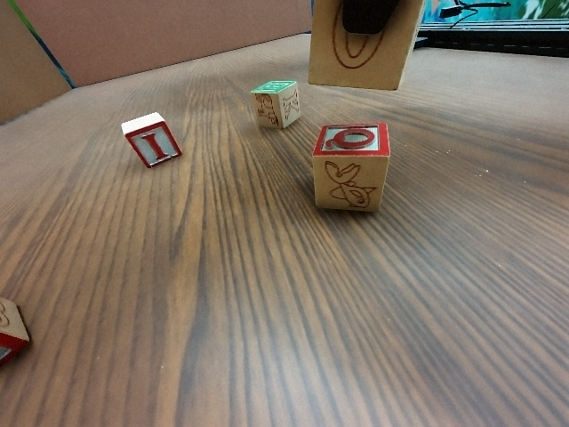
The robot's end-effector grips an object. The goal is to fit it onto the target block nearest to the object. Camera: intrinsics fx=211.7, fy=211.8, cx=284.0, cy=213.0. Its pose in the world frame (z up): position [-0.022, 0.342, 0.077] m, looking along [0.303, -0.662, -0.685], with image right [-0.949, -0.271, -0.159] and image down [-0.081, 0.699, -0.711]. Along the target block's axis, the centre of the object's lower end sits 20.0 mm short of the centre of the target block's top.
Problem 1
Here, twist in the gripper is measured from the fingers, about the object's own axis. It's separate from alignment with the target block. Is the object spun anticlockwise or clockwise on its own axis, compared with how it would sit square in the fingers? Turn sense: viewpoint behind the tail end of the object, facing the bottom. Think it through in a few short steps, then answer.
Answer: Across its bottom, its midline runs from (320, 81) to (400, 87)
Square in the fingers, that would run from (318, 82) to (399, 86)
So it's rolled about 10° clockwise
Answer: Clockwise

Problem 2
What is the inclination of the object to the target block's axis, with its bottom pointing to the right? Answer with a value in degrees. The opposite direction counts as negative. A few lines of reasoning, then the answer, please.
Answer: Bottom at (357, 84)
10 mm back along its center line: (364, 51)
If it were straight, that would be at (359, 52)
The difference has a component of 4.3 px to the right
At about 3.06 px/mm, that's 4.3 / 3.06 = 1.4 mm
Its tail end leans asin(1.4 / 10) = 8° that way, so its bottom points to the left
Answer: -8

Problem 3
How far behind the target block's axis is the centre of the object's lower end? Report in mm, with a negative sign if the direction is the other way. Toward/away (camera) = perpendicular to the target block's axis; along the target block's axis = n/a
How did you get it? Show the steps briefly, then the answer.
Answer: Bottom at (357, 84), target block at (351, 137)
Gap along the axis ≈ 20.0 mm
Pushed straight on, it lands at (354, 135)
Its miss has a component of 2.5 px away from the viewer
Scale that way ≈ 1.04 px/mm
Offset = 2.5 / 1.04 = 2.4 mm
Answer: 2.4

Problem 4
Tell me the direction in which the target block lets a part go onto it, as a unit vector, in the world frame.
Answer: [0.00, 0.00, -1.00]

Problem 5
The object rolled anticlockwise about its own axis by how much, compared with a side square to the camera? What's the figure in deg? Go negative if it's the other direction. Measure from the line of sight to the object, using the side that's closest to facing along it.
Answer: -11

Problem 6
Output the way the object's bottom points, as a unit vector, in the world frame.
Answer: [0.14, 0.19, -0.97]

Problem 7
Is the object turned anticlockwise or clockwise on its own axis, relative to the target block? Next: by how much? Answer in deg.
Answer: 11° clockwise

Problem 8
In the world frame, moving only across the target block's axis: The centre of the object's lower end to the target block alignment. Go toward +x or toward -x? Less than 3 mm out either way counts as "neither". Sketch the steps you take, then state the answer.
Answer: Move to the right ≈ -1.1 mm, along [-1.00, -0.03, 0.00]
Move away from the viewer ≈ -2.4 mm, along [0.03, -1.00, 0.00]
x: -1.1 × -1.0 + -2.4 × 0.03 = 1.0 mm
Answer: neither

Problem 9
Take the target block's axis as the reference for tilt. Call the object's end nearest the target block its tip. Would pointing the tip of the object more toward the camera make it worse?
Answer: Yes

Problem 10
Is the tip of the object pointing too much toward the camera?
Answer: Yes
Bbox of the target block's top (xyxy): [310, 121, 391, 155]
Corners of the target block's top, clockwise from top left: (322, 124), (387, 121), (391, 155), (310, 155)
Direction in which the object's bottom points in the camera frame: [-0.03, 0.81, 0.58]
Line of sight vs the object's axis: 86°
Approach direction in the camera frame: [0.16, 0.71, 0.69]
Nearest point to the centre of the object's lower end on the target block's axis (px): (354, 86)
